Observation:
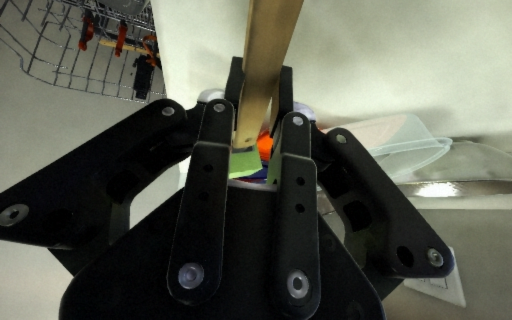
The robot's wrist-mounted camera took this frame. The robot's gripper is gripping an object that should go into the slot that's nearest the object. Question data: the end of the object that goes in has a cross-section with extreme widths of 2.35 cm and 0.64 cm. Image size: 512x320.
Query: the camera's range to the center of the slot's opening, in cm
19.4 cm
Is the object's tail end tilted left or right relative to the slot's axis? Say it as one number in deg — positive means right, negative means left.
-11.0
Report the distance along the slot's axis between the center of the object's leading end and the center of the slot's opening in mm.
Can't tell exactly from this far: probably 1 to 21 mm. A closer look would settle it.
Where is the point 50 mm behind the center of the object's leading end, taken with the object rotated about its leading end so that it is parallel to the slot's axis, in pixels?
(261,124)
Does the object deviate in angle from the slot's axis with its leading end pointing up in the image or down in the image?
down
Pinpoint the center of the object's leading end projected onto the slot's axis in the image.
(243,145)
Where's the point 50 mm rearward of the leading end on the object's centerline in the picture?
(249,119)
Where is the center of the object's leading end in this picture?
(243,144)
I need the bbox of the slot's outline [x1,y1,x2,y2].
[229, 143, 252, 153]
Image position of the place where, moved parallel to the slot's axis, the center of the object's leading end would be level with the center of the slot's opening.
(241,147)
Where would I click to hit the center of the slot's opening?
(241,148)
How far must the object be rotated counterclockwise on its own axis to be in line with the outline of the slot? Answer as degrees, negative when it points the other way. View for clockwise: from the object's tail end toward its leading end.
-0.4
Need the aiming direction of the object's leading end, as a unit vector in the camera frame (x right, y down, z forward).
[-0.16, 0.32, 0.93]
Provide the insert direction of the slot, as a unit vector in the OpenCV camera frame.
[-0.34, 0.24, 0.91]
